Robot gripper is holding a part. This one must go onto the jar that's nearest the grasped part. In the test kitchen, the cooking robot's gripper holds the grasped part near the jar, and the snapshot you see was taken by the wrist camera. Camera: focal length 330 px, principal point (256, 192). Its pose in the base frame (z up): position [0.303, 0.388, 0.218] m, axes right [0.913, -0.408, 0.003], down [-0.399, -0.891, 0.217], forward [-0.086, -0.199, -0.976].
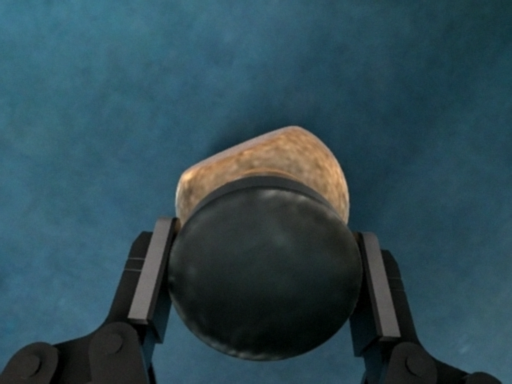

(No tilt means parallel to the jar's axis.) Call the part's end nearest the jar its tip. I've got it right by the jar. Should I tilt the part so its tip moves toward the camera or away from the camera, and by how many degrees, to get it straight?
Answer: Tip away from the camera, 3°
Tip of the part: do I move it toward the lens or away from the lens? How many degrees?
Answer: Away from the lens, 3°
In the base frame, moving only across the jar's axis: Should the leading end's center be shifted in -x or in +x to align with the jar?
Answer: +x
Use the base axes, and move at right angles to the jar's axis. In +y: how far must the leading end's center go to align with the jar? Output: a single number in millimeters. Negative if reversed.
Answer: 4.3
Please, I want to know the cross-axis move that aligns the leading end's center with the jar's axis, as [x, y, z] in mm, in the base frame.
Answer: [2.6, 4.3, 0.0]
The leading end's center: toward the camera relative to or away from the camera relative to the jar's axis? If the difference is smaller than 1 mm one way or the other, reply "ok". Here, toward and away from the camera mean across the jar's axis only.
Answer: Away
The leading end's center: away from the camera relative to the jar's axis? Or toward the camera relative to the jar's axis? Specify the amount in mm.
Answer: Away, 4.9 mm
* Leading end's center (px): (263, 259)
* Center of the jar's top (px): (264, 238)
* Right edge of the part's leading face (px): (350, 253)
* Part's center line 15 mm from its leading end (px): (264, 280)
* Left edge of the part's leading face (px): (177, 265)
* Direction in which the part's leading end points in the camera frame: [0.00, -0.27, 0.96]
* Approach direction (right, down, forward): [0.00, -0.22, 0.98]
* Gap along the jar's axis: 9.1 mm
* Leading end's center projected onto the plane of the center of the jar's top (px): (263, 250)
